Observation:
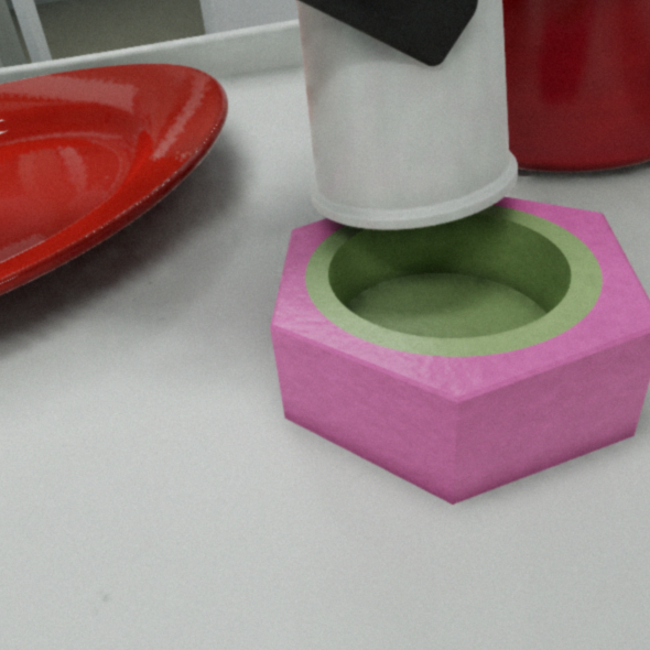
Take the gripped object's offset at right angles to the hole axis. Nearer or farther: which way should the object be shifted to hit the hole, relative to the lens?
Nearer
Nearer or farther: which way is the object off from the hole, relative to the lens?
Farther
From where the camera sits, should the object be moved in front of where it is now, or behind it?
in front
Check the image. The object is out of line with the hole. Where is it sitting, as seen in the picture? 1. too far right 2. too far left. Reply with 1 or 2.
2
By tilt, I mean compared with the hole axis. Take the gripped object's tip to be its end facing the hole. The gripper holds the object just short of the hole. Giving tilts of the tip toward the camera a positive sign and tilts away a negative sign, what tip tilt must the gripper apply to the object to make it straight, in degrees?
-2°
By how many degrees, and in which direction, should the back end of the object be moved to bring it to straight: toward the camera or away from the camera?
2°, toward the camera
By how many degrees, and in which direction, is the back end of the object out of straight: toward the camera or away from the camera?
2°, away from the camera
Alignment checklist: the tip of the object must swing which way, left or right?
left
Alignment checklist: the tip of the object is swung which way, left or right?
right
